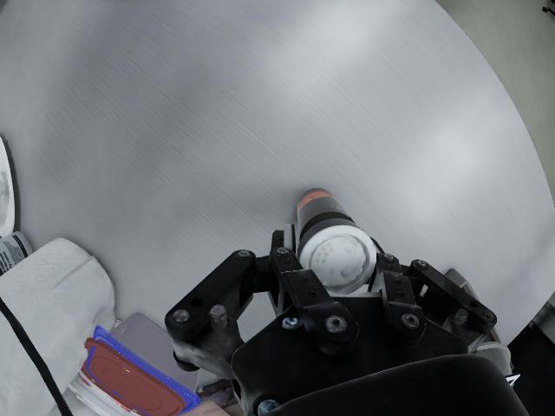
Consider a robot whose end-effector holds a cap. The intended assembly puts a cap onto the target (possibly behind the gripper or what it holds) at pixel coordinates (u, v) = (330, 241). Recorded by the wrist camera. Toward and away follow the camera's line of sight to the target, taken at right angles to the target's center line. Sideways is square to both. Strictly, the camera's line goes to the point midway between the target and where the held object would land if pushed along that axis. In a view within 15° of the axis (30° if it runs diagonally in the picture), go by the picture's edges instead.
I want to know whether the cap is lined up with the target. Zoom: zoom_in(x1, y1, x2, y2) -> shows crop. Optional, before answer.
zoom_in(240, 150, 380, 290)
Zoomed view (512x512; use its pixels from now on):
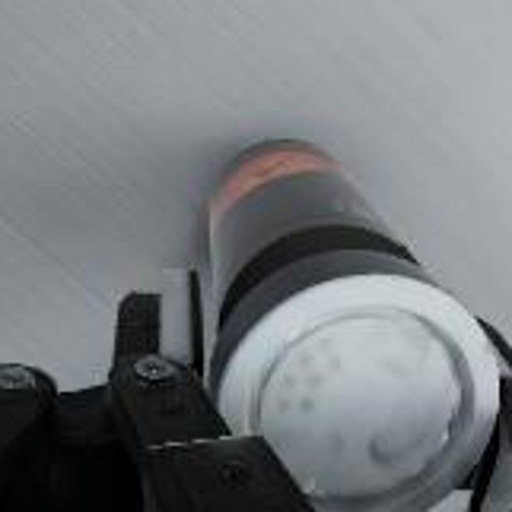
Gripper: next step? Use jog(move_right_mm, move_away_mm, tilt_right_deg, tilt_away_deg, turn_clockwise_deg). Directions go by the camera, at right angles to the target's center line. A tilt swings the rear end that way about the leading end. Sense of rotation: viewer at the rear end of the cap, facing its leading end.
jog(0.4, 4.5, -3, 0, 0)
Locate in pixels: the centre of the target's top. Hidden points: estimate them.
(329, 333)
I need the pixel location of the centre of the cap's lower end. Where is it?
(343, 378)
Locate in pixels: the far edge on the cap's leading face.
(378, 483)
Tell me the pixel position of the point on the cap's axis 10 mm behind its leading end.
(357, 408)
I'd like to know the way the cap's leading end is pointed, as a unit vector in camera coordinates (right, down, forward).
[0.01, -0.24, 0.97]
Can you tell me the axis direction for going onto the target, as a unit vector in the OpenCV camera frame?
[0.06, -0.26, 0.96]
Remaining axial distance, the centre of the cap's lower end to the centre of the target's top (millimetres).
27.2 mm
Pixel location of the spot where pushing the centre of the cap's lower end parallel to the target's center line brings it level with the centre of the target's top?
(320, 311)
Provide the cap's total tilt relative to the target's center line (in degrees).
3
